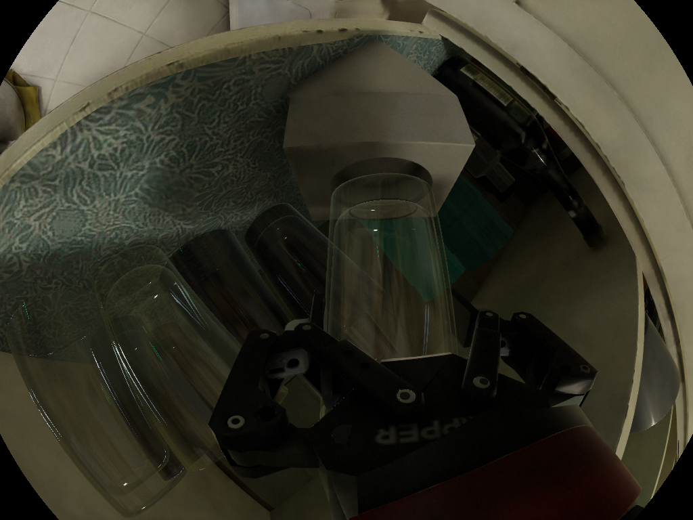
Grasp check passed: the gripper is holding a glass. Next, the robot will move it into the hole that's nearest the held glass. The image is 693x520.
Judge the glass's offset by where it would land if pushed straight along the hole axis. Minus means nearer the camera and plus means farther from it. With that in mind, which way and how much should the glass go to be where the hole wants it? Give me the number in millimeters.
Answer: +4.9 mm
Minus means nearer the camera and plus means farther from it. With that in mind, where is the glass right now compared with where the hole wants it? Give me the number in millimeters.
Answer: -4.9 mm
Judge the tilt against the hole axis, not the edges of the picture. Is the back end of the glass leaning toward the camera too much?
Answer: No
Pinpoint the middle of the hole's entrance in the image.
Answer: x=381, y=188
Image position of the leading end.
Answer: x=381, y=191
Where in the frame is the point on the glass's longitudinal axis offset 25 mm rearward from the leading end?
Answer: x=384, y=230
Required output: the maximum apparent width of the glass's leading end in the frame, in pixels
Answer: 96
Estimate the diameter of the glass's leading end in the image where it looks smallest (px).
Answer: 35
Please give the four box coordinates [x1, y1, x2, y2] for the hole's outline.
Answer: [329, 157, 432, 211]
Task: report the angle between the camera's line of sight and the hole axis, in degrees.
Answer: 59.3
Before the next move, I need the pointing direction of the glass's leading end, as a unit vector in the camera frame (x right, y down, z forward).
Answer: [-0.04, -0.99, 0.12]
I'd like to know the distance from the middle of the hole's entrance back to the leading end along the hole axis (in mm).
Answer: 5.3
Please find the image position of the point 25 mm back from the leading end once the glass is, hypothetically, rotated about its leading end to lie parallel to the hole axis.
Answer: x=384, y=228
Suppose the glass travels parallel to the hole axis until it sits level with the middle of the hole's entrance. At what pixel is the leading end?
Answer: x=380, y=184
